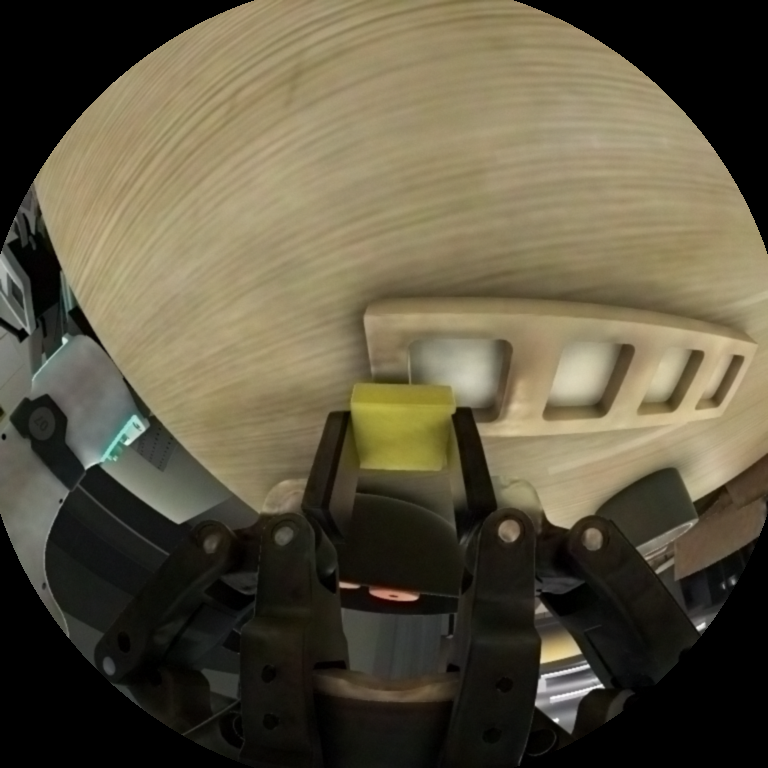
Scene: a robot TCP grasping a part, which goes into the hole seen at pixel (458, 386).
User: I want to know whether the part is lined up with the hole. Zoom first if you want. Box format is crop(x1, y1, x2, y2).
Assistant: crop(240, 150, 610, 520)
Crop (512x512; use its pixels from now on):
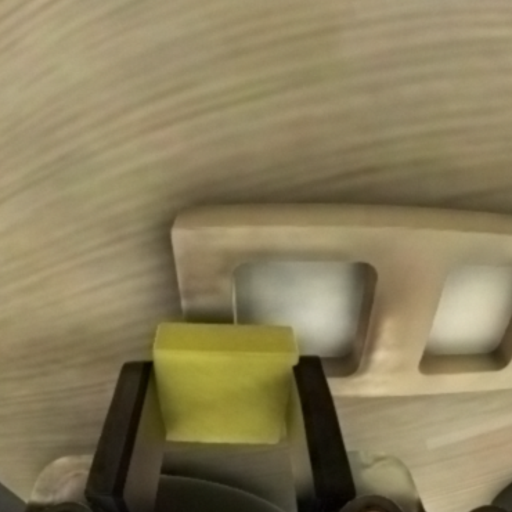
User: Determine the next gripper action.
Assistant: Swing the part's tail end 4° left, pivoting on its leading end. Twist it 5° counterclockwise, as seen from its tail end. Move the part 19.5 mm right and 8.7 mm towards the camera. Then slide it straight in.
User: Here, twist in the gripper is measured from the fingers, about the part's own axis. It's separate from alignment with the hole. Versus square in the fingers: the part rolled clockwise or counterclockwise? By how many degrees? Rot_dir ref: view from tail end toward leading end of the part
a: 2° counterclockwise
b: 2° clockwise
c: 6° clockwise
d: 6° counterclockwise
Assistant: c
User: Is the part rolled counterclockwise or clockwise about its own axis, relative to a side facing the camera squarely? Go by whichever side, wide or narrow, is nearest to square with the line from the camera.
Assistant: Clockwise
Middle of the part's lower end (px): (223, 372)
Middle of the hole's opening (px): (302, 327)
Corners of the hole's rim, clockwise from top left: (230, 262), (380, 262), (356, 378), (236, 378)
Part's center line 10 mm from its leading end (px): (223, 402)
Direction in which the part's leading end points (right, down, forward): [0.05, -0.60, 0.80]
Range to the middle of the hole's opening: 9.5 cm
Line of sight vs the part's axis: 44°
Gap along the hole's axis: 6.6 mm
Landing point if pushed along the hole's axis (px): (225, 354)
